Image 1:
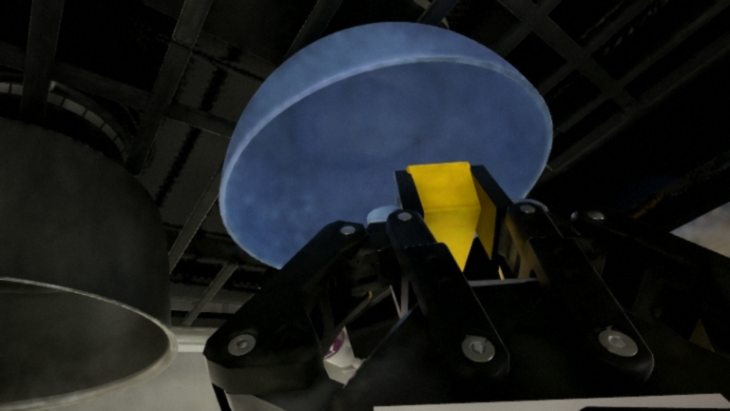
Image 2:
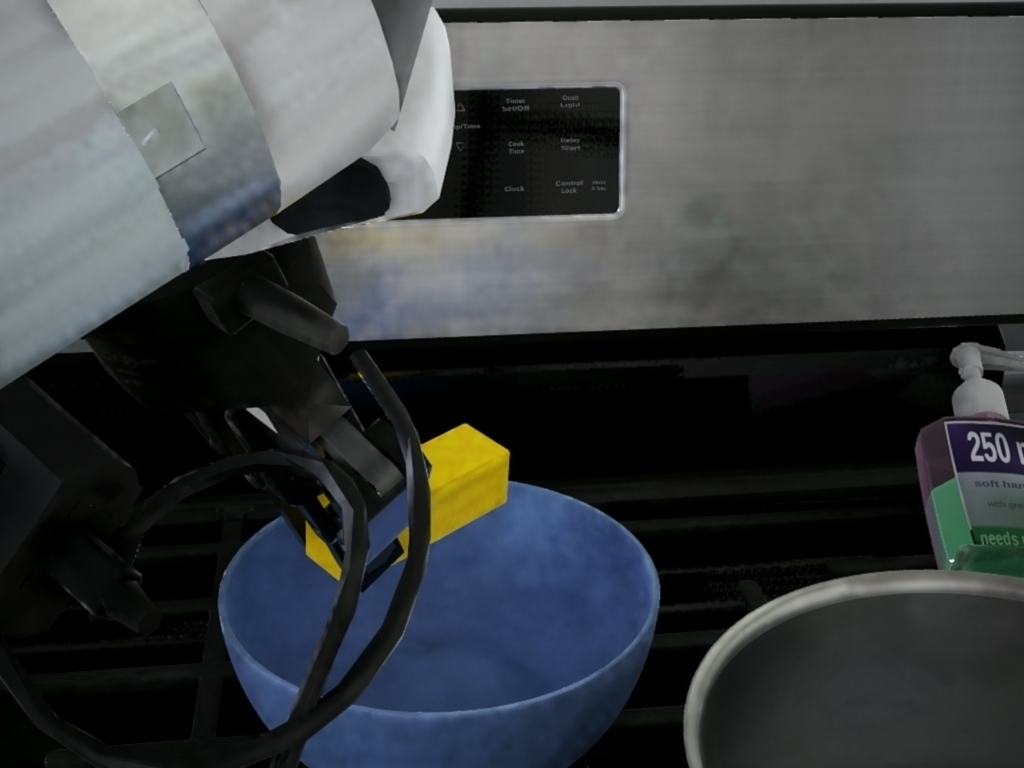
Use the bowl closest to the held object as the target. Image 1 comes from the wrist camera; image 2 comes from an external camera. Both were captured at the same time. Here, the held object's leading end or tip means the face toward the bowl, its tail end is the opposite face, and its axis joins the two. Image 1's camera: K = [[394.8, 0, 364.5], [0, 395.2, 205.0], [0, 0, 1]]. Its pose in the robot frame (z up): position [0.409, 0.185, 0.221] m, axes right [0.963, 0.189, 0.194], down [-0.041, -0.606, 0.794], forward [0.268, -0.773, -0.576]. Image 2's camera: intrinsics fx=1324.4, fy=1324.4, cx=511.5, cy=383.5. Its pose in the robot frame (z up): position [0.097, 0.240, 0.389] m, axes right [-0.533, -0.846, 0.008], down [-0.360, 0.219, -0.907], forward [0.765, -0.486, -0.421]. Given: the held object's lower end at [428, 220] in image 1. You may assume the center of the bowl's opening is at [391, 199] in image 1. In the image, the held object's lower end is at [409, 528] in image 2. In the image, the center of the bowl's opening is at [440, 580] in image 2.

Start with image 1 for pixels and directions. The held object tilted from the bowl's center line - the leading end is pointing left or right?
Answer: Right
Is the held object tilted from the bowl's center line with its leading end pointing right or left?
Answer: Right
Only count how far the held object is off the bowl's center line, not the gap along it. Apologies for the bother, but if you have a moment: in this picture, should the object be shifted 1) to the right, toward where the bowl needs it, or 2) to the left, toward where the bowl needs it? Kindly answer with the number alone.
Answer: 2
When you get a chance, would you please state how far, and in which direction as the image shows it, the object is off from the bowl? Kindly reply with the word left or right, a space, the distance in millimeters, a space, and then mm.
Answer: right 14.7 mm
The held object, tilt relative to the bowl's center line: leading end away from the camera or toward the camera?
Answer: Away
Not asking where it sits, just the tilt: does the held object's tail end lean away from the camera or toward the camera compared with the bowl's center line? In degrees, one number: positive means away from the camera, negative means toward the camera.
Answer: -5
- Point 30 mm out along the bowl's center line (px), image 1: [405, 248]
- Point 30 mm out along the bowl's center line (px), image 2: [439, 513]
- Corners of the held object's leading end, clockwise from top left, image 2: [305, 555], [463, 473], [507, 502], [348, 590]
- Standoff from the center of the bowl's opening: 18.4 mm
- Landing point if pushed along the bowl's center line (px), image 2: [410, 568]
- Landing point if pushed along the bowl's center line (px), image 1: [418, 191]
